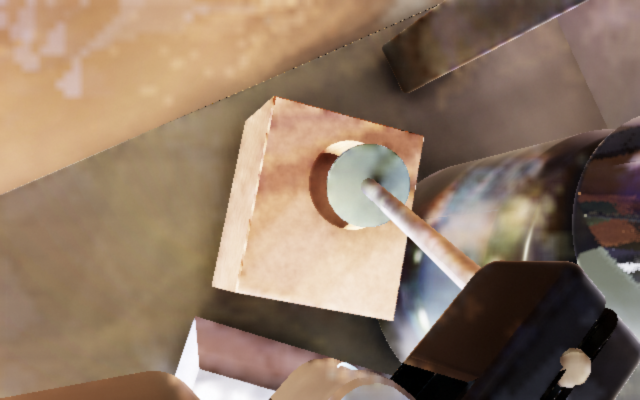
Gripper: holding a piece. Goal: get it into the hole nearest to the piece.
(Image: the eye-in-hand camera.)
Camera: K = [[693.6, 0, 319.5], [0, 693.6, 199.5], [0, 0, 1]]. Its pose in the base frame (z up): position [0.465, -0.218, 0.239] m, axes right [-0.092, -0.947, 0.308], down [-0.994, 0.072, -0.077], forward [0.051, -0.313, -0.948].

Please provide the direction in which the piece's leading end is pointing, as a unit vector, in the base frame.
[0.25, -0.20, -0.95]

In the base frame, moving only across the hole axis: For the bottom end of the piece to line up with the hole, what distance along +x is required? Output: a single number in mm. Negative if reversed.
1

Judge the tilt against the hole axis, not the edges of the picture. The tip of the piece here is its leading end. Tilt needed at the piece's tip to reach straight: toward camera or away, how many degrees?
Toward, 15°

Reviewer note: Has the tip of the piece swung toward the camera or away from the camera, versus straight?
The tip has swung 15° away from the camera.

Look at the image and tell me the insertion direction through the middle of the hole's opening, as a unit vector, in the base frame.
[0.00, 0.00, -1.00]

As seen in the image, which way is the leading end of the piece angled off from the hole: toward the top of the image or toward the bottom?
top

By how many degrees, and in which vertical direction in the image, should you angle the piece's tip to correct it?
12° down

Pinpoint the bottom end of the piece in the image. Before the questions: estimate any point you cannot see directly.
[367, 185]

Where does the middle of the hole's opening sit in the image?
[351, 184]

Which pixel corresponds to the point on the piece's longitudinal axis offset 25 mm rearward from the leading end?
[385, 201]

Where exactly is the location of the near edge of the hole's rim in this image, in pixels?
[310, 196]

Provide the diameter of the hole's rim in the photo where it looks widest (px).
90

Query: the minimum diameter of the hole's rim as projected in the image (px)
83

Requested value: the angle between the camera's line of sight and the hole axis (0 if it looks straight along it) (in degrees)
21

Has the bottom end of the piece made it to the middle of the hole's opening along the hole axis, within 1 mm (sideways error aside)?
no

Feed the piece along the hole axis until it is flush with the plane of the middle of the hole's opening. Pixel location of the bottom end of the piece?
[352, 189]
